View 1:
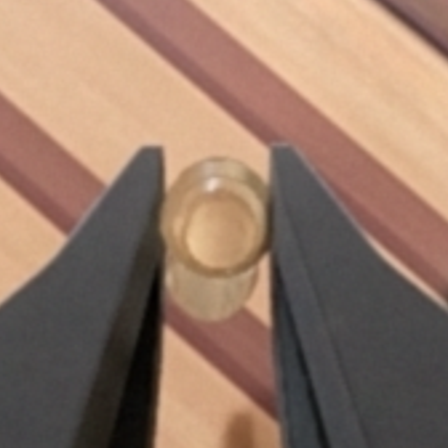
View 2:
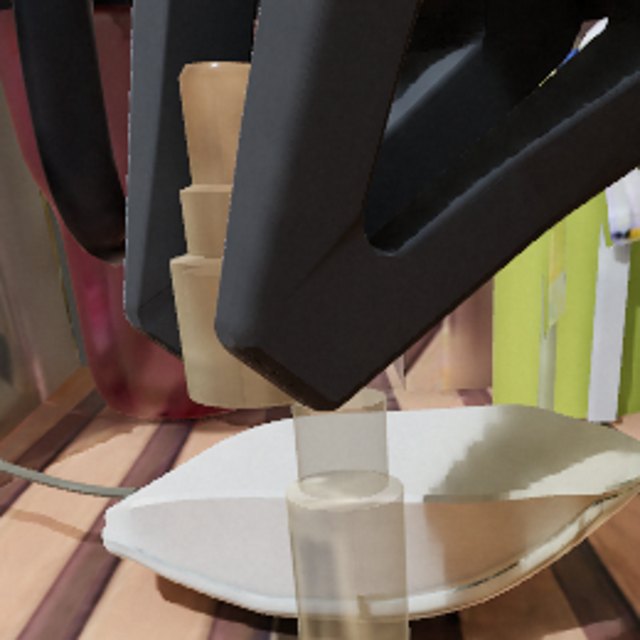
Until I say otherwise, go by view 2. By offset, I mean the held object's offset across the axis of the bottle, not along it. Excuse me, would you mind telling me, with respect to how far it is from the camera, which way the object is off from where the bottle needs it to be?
Too near the camera
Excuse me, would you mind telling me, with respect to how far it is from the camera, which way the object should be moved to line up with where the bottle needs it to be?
Farther from the camera
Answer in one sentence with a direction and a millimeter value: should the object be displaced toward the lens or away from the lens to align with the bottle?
It should be displaced 5.0 mm away from the lens.
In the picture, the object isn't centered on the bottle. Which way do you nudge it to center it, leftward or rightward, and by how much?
Rightward, 8.5 mm
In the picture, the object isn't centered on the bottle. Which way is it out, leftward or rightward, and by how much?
Leftward, 8.5 mm
